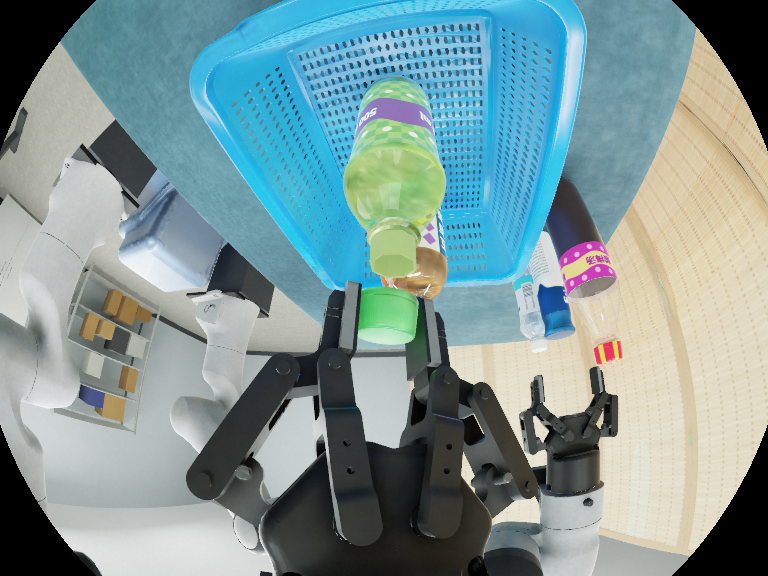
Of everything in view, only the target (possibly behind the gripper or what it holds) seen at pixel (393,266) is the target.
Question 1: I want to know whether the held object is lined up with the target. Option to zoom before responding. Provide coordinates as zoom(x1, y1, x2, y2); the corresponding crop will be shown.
zoom(330, 230, 450, 350)
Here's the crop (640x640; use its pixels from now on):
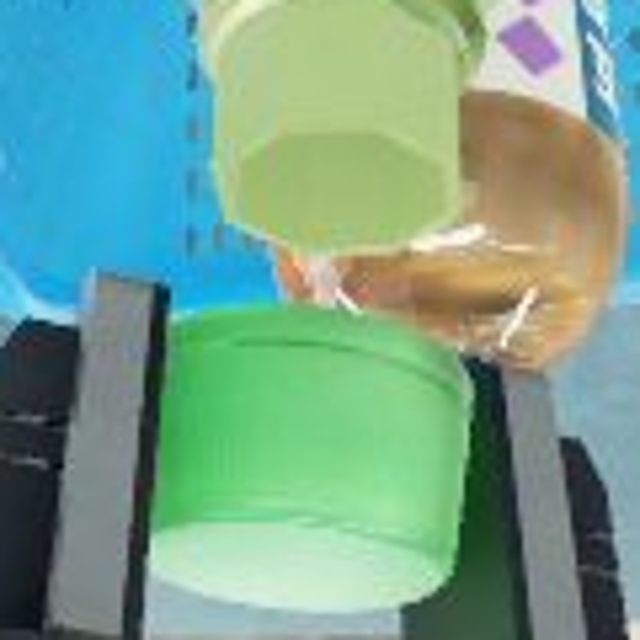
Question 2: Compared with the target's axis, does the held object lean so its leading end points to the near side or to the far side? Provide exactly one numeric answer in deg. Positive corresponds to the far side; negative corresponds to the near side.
-1
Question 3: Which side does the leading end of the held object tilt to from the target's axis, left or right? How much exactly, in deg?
3° right
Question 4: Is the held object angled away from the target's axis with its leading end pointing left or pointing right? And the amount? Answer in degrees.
3° right
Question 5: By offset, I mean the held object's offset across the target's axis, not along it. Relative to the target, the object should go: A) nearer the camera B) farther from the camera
A
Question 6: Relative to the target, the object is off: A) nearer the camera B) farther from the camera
B
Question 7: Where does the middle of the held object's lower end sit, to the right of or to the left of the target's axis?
left
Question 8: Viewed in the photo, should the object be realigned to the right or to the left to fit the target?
Right
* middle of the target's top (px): (338,194)
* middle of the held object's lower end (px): (304,377)
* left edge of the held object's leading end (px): (139,363)
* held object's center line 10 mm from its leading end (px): (294,479)
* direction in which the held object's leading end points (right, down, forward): [0.10, -0.89, 0.45]
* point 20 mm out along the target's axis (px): (334,383)
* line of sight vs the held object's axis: 66°
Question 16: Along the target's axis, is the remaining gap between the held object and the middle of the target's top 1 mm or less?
no
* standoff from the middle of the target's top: 18.6 mm
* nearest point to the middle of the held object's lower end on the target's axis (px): (334,369)
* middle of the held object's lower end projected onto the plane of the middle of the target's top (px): (310,205)
